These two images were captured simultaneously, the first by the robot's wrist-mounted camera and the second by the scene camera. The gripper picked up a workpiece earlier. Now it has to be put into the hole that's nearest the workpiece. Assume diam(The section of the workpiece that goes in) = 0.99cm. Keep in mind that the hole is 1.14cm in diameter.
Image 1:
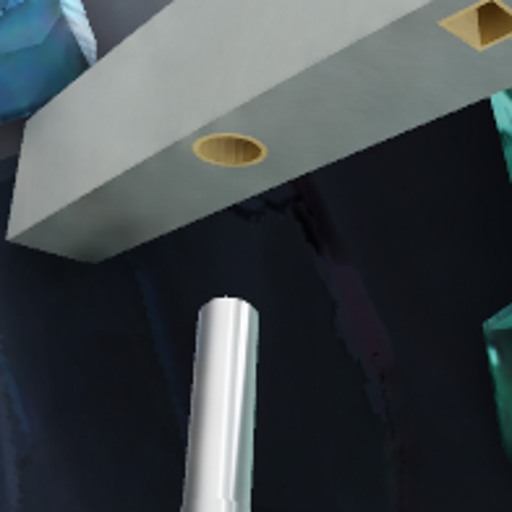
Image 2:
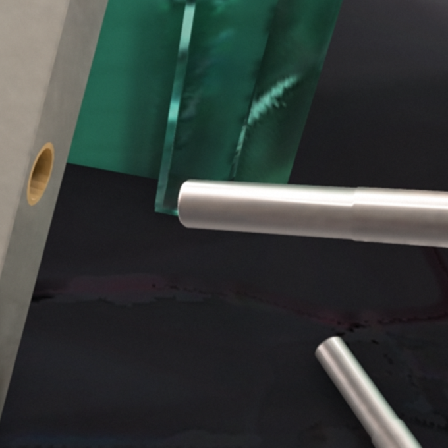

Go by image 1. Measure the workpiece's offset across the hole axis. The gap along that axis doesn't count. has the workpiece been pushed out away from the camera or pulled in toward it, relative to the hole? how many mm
pulled in toward the camera, 2.4 mm

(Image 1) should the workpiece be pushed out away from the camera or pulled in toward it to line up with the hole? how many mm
pushed out away from the camera, 2.4 mm

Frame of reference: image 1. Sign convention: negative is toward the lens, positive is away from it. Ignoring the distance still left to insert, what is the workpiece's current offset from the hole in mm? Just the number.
-2.4

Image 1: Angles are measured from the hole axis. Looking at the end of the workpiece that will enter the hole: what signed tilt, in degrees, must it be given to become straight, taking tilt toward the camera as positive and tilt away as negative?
17.6°

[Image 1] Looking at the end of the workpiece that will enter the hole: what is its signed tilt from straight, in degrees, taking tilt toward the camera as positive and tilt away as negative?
-17.6°

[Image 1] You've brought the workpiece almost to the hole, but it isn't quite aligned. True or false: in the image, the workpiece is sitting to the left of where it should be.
False

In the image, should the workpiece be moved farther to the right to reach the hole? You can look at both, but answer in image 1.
No
